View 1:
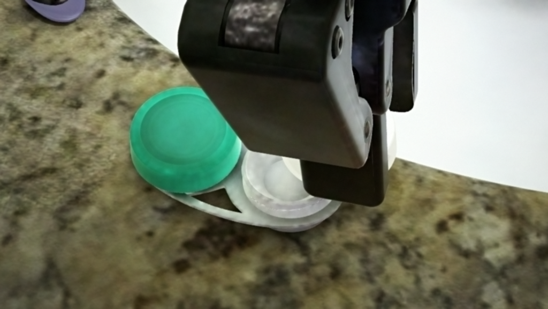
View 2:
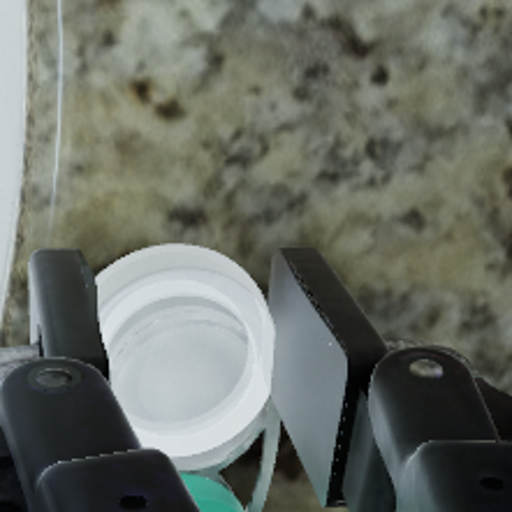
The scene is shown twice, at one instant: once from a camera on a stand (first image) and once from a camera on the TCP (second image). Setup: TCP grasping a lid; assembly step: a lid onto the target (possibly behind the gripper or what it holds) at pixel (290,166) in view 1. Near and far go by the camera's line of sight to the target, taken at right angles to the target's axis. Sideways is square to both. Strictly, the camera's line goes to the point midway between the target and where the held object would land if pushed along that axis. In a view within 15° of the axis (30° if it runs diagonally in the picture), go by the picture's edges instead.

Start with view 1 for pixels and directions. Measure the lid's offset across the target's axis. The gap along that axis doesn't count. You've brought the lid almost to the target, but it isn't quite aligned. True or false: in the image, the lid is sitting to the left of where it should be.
False
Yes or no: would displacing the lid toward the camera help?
Yes
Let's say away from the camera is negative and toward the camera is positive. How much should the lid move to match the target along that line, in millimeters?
+2 mm
